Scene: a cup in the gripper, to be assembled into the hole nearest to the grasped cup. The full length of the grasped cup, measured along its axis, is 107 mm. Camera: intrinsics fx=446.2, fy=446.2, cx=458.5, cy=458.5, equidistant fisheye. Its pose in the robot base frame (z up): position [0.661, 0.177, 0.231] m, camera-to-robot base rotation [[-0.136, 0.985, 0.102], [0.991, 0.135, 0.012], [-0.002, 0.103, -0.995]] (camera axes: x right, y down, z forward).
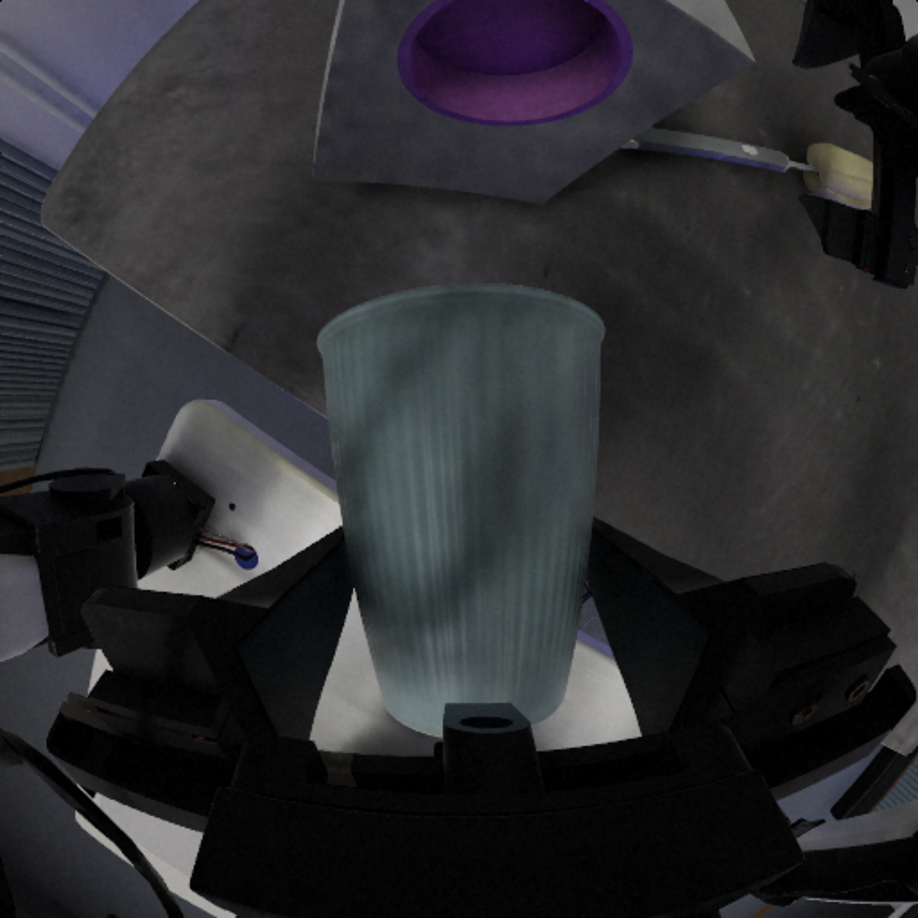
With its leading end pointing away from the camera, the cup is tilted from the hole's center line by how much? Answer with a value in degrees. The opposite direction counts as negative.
8
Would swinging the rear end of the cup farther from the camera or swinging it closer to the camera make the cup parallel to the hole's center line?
Farther
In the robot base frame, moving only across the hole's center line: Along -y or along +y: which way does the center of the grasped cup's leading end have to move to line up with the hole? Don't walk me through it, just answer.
+y
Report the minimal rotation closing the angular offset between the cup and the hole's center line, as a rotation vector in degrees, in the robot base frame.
[-1, 8, 0]
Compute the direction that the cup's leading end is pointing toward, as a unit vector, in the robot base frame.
[-0.98, -0.17, -0.13]
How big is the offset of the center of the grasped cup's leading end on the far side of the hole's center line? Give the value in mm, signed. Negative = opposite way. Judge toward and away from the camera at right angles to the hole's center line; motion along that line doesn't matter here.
-12.7
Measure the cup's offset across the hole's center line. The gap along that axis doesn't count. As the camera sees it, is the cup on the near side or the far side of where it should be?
the near side
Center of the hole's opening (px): x=515, y=63
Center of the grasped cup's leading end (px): x=459, y=339
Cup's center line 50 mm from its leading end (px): x=466, y=512
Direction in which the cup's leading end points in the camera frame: [-0.04, -1.00, 0.03]
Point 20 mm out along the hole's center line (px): x=520, y=97
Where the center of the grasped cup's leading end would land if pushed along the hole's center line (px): x=445, y=47
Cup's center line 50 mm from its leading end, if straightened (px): x=466, y=509
